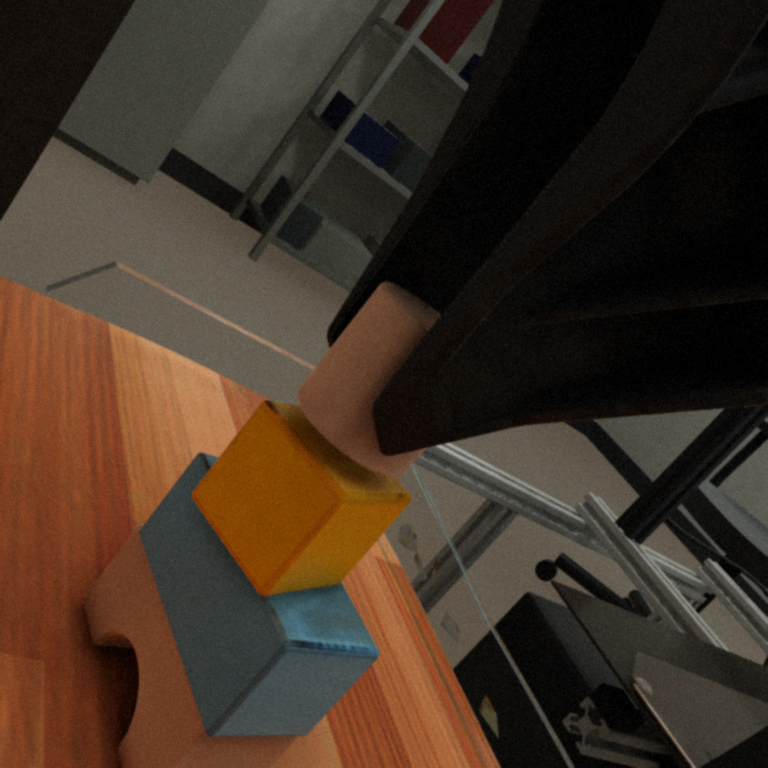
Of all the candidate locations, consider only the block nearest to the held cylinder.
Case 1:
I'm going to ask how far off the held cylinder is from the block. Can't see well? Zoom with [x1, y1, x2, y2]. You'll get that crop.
[200, 290, 470, 560]
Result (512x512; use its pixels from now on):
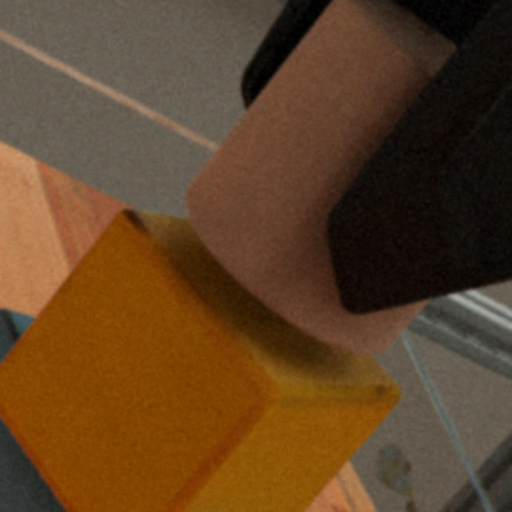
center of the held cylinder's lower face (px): x=285, y=269
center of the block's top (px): x=269, y=300
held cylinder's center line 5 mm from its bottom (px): x=312, y=237
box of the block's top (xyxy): [118, 201, 410, 393]
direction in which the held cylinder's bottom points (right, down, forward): [-0.61, 0.75, 0.25]
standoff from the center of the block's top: 4.7 mm
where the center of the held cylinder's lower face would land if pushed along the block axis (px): x=261, y=300
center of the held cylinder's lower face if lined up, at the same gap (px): x=294, y=270
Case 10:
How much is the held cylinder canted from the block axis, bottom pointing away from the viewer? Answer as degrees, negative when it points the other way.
0
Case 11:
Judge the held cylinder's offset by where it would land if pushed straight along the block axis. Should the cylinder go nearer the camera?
No
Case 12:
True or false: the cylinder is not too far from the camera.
True
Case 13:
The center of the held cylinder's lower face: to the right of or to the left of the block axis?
left
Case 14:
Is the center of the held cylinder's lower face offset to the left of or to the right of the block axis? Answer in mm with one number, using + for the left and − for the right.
0.8
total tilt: 0 deg
